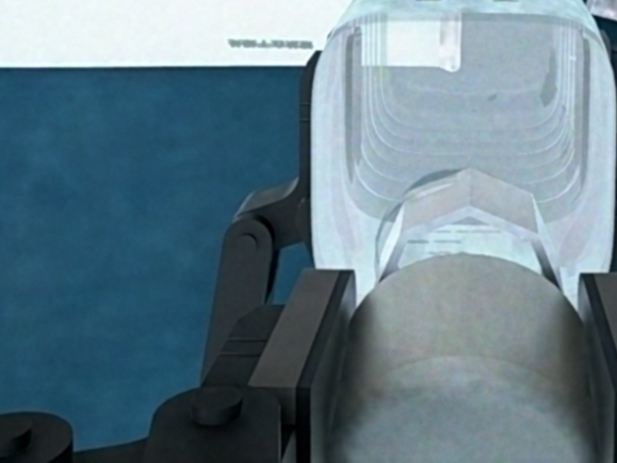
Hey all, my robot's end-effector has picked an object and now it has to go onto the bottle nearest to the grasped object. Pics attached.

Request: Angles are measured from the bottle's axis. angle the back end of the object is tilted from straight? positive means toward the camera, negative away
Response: -13.4°
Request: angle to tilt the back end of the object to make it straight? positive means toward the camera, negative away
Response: +13.4°
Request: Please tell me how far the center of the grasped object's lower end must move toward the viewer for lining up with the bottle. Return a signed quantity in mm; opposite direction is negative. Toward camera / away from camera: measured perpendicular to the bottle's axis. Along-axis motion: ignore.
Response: 5.0
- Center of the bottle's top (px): (468, 300)
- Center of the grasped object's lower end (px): (466, 357)
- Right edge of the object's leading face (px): (589, 360)
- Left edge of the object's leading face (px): (343, 354)
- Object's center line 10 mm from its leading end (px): (464, 412)
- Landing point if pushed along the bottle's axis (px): (466, 335)
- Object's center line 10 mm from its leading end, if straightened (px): (465, 395)
